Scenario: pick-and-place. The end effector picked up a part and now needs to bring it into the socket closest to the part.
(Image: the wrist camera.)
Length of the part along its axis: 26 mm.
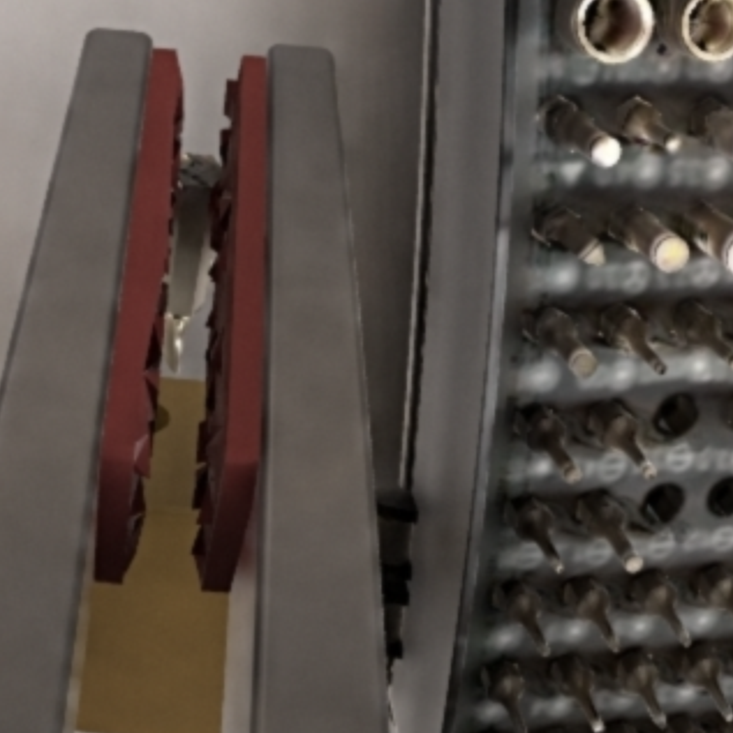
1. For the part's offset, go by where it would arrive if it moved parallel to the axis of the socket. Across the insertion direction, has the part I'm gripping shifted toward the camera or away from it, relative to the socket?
It has shifted away from the camera.
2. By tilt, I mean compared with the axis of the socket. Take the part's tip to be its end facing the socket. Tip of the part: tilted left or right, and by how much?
Left by 3°
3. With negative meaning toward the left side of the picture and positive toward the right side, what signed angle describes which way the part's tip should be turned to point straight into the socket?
+3°
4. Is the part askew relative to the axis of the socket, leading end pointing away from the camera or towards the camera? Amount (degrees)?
14 degrees away
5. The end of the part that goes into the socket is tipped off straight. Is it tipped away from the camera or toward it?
away
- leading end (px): x=170, y=363
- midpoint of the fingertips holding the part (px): x=202, y=125
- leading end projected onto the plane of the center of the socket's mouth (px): x=168, y=405
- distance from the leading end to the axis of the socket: 3.2 mm
